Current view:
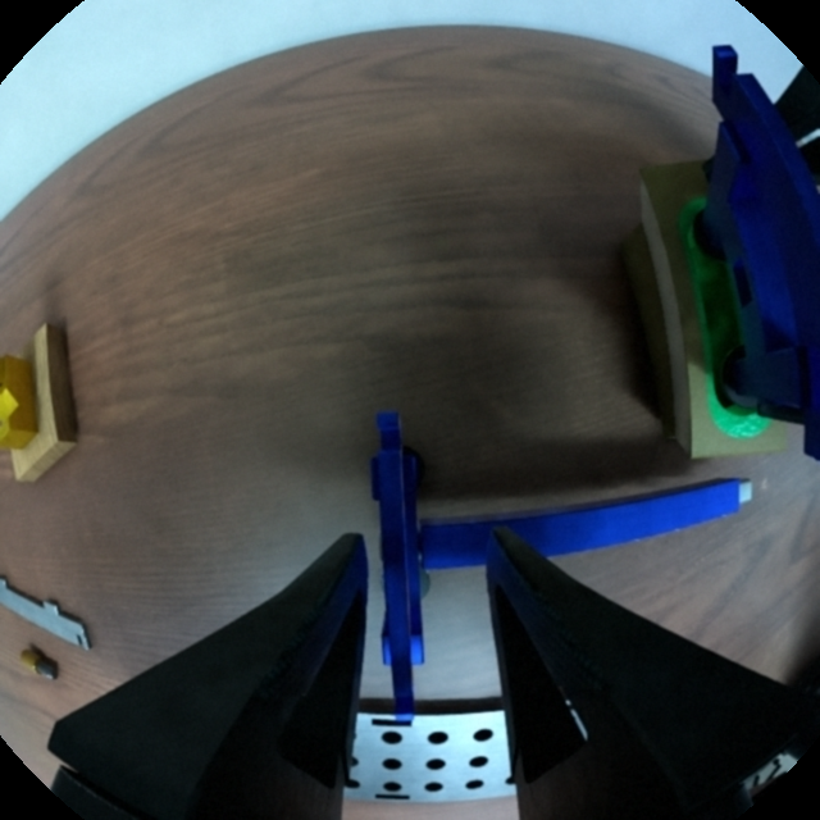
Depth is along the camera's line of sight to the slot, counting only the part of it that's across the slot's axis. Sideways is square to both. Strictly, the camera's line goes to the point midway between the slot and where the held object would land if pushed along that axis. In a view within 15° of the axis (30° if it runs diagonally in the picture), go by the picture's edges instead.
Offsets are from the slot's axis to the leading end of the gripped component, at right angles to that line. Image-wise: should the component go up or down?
Down

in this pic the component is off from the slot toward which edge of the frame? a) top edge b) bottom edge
a

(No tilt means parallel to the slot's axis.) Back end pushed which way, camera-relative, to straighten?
Away from the camera.

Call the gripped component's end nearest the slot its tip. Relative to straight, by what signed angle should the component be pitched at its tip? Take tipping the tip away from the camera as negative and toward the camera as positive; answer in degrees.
+2°

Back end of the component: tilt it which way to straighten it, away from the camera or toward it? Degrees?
Away from the camera, 2°

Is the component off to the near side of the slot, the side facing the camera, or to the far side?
far

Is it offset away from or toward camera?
Away
